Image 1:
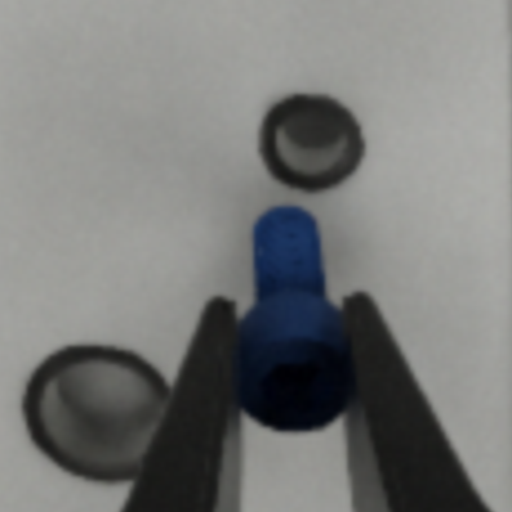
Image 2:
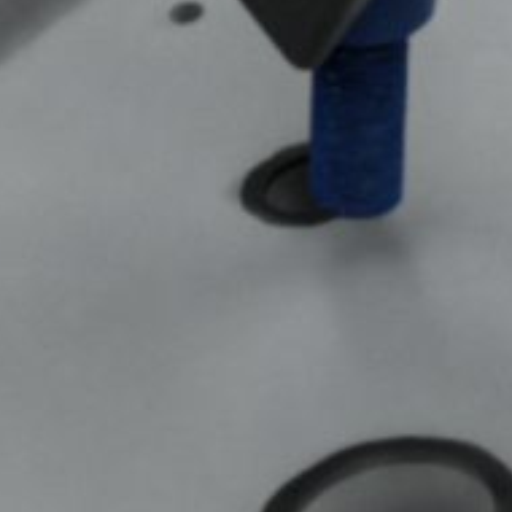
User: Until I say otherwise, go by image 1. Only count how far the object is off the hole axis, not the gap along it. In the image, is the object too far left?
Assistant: Yes

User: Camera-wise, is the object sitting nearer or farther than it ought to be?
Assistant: farther

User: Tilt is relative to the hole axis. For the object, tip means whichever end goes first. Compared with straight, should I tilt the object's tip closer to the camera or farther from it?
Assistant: Farther from the camera.

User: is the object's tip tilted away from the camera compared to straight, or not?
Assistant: no

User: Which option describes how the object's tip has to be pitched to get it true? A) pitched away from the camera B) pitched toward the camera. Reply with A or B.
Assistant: A

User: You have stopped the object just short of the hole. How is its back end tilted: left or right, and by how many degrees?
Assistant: Right, 6°

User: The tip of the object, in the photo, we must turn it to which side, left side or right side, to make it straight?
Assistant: right

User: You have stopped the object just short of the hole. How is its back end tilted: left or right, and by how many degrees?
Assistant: Right, 6°
